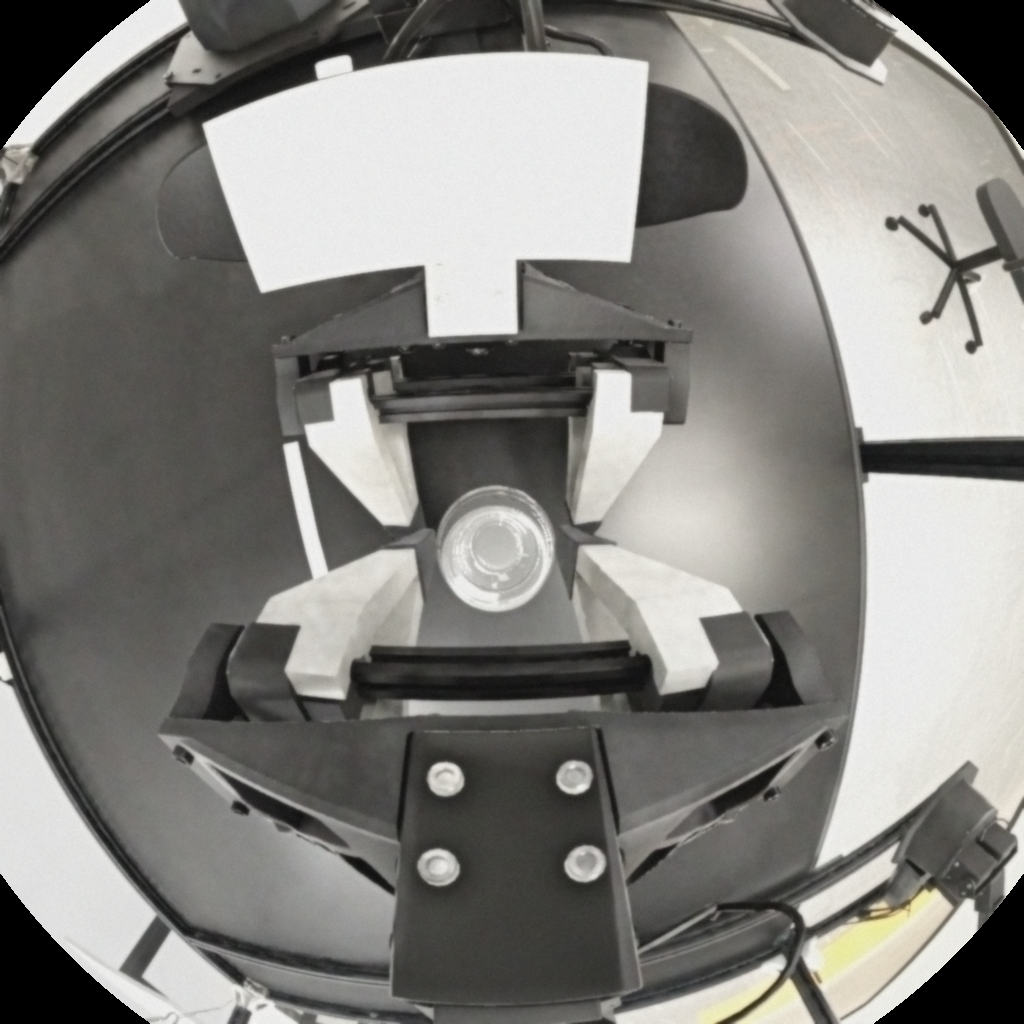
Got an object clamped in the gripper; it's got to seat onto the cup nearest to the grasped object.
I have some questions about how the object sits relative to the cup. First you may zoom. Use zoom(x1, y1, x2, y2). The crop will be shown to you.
zoom(320, 440, 580, 700)
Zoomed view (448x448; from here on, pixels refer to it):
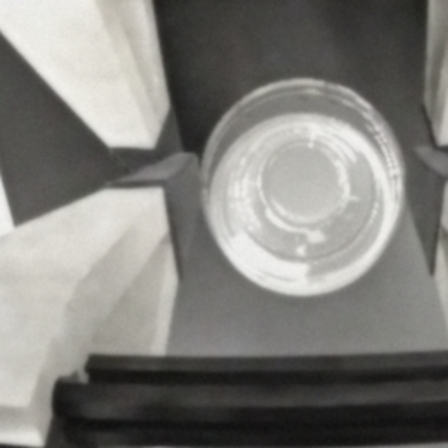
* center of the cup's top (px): x=302, y=207
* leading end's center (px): x=302, y=185
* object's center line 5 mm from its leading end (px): x=302, y=188
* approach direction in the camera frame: [-0.02, -0.10, 1.00]
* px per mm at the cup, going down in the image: 4.2
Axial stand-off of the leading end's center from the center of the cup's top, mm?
Can't tell exactly when looking along the axis: about 1 to 20 mm. A side view would settle it.
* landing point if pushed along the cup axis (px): x=303, y=182
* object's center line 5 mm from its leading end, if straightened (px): x=302, y=189
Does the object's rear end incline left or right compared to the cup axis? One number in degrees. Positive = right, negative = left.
1.0
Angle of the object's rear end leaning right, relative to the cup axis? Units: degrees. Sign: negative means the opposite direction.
1.0
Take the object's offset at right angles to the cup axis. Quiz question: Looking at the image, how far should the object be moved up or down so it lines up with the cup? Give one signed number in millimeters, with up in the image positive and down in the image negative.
-5.9 mm
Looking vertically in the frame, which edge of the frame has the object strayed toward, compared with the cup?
The top edge
